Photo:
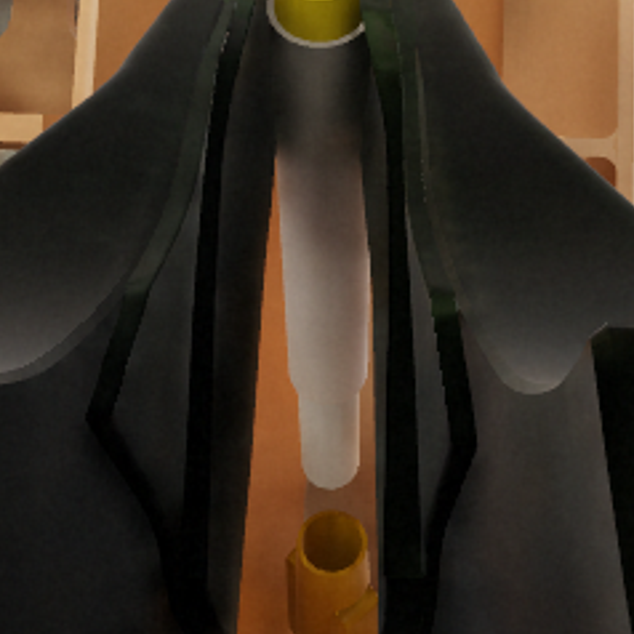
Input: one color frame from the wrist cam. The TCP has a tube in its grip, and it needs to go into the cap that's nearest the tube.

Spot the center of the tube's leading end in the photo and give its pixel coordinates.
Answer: x=330, y=460
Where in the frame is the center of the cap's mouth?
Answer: x=331, y=542
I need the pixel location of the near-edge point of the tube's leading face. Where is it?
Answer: x=330, y=489
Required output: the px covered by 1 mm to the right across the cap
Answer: 7.3
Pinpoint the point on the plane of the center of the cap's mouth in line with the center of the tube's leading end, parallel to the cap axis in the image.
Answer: x=330, y=520
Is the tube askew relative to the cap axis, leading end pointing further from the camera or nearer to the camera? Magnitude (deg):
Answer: Further, 9.1°
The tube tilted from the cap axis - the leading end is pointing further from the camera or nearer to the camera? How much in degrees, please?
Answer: Further, 9.1°
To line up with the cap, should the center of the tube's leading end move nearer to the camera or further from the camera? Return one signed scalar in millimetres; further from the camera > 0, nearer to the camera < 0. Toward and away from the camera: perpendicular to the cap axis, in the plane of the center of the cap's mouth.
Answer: -3
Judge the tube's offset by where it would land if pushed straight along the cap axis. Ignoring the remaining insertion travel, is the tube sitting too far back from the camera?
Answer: Yes.
